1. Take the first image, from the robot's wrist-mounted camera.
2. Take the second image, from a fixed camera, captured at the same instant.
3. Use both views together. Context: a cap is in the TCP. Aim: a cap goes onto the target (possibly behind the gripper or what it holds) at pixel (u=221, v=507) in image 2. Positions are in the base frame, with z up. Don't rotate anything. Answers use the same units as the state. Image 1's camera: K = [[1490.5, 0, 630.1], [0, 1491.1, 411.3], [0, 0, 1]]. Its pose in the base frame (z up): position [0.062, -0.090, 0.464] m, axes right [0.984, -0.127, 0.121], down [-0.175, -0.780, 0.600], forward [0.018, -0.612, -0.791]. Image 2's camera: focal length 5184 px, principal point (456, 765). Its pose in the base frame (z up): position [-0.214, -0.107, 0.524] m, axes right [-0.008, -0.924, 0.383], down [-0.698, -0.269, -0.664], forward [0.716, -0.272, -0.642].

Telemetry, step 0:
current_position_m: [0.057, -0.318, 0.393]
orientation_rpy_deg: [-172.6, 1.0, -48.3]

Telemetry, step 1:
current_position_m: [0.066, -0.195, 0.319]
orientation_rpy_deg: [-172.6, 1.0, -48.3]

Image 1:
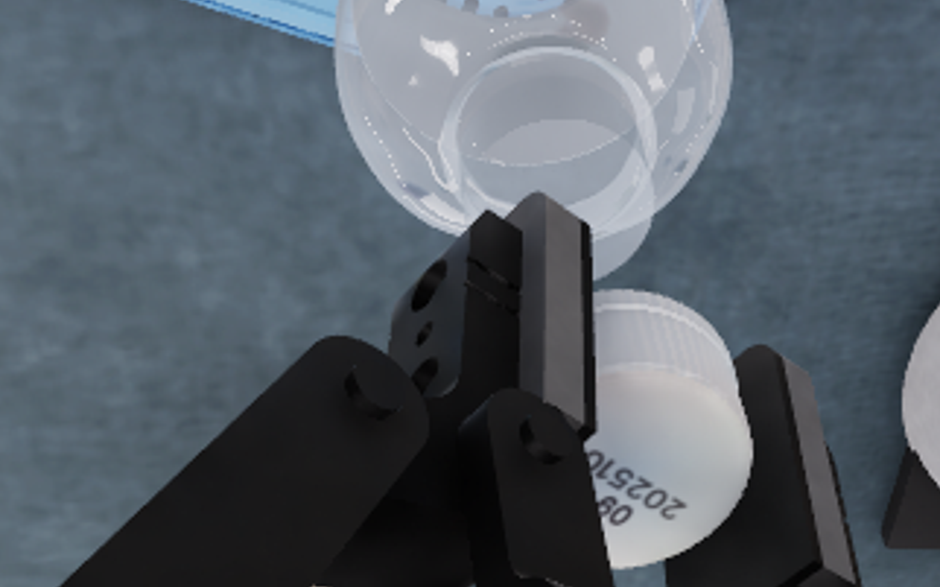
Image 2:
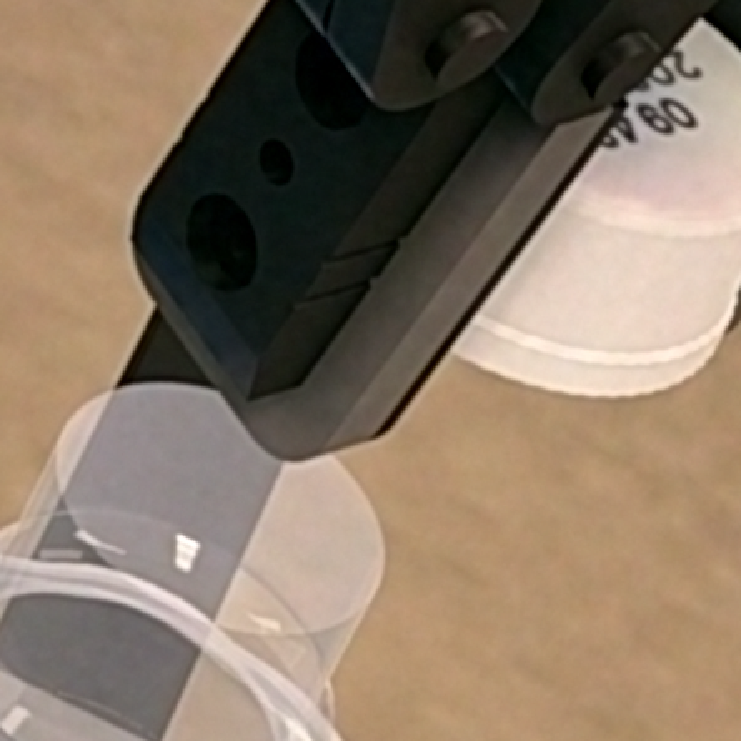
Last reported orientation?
[-172.6, 1.0, -48.3]
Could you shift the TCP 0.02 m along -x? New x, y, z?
[0.046, -0.195, 0.319]
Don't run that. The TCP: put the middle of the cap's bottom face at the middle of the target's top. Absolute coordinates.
[0.064, -0.184, 0.291]
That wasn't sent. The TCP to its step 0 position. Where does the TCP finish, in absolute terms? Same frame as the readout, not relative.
[0.057, -0.318, 0.393]
